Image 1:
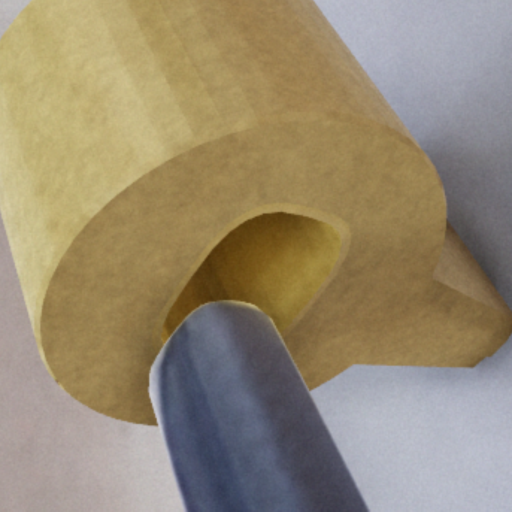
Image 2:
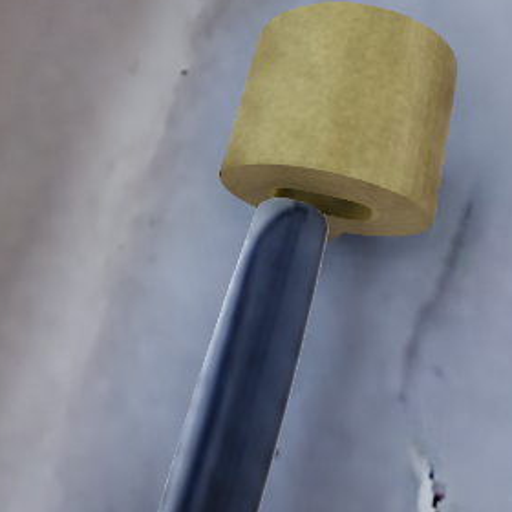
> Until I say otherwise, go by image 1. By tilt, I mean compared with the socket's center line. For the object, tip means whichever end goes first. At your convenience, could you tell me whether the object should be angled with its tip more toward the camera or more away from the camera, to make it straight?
Away
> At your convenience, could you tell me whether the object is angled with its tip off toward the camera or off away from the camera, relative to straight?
Toward
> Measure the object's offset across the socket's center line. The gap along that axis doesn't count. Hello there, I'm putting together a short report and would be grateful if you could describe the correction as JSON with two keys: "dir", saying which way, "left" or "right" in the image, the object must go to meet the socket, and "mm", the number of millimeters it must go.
{"dir": "right", "mm": 5.4}
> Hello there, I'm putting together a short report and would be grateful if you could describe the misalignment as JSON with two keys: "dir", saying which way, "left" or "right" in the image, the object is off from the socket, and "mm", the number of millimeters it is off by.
{"dir": "left", "mm": 5.4}
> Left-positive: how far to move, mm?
-5.4 mm
